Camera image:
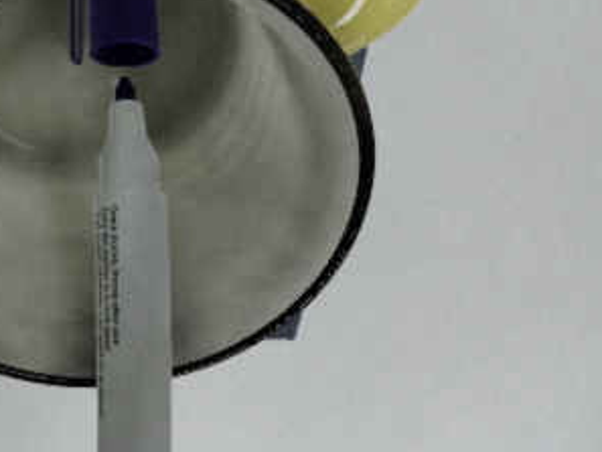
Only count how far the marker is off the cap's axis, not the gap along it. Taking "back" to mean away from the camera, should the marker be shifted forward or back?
forward
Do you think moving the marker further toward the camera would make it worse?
No
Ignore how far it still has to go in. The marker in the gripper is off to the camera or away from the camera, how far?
Away from the camera, 1.9 mm.
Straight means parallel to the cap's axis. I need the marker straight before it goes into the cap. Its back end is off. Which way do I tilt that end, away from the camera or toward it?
Away from the camera.
